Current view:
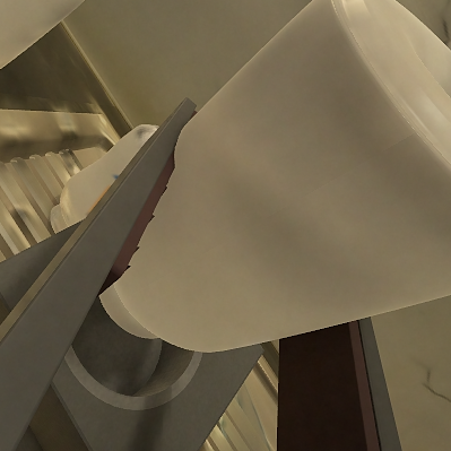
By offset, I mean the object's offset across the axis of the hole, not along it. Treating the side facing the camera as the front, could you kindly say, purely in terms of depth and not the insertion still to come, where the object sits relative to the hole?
In front of it
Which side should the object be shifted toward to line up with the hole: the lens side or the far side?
the far side
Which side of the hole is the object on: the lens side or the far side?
the lens side
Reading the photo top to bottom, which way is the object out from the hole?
Toward the top
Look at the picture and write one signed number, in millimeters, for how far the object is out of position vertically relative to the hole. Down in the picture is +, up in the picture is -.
-7.4 mm
